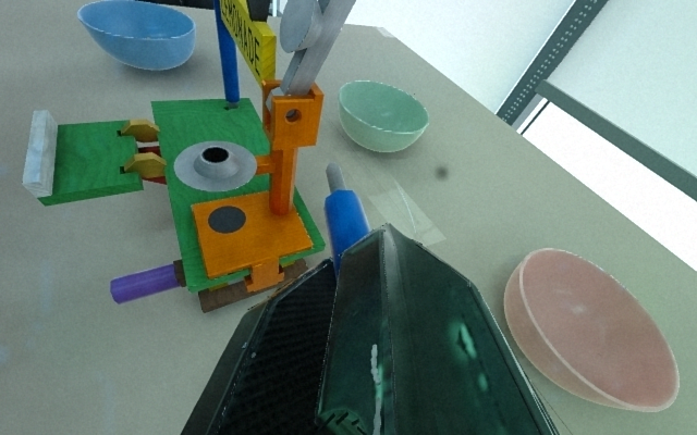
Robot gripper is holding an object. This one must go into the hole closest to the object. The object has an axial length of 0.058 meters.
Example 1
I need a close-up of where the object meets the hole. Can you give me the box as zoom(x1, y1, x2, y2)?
zoom(250, 110, 390, 250)
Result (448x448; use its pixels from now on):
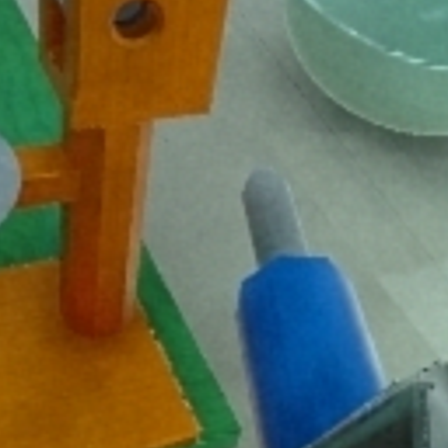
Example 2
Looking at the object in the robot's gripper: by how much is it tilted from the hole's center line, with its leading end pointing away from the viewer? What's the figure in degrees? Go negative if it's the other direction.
+19
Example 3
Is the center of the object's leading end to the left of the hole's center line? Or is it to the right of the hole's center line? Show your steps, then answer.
Leading end at (261, 177), hole at (136, 22)
Gap along the axis ≈ 33.7 mm
Pushed straight in, it lands at (163, 22)
Its miss has a component of 22.6 px to the right
Scale that way ≈ 6.97 px/mm
Offset = 22.6 / 6.97 = 3.2 mm
So: right
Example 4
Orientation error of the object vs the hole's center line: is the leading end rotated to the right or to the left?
right
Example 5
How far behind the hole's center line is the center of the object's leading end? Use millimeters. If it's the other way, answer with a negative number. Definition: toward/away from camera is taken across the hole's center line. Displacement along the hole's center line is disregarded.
+2.4
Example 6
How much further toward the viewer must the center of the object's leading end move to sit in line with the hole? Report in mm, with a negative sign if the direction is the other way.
+2.4
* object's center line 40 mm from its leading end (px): (321, 405)
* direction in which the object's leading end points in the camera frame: [-0.18, -0.67, 0.72]
